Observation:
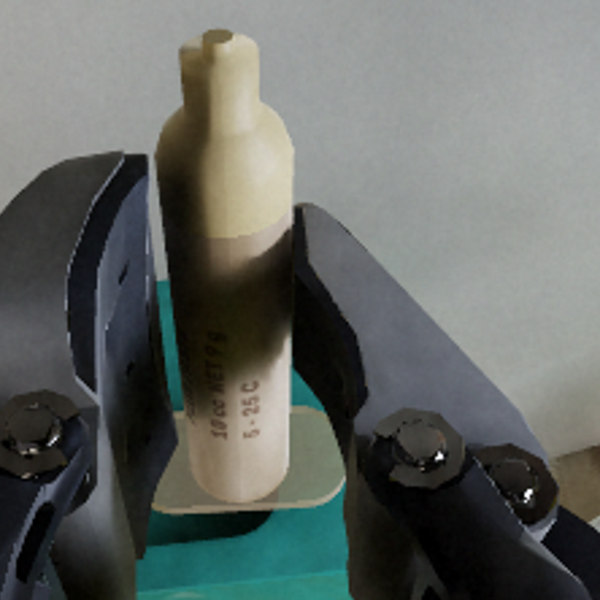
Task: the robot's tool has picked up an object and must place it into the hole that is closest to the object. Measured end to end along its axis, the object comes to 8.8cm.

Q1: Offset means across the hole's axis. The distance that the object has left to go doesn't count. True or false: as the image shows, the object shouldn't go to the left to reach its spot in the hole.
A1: False

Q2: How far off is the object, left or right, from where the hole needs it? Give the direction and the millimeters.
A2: 14.0 mm right

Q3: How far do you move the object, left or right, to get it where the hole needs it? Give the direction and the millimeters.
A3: 14.0 mm left

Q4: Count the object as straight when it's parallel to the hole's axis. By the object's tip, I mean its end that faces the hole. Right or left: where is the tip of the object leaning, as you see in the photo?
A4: left

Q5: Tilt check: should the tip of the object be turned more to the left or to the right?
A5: right

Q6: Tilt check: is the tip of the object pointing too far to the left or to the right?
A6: left
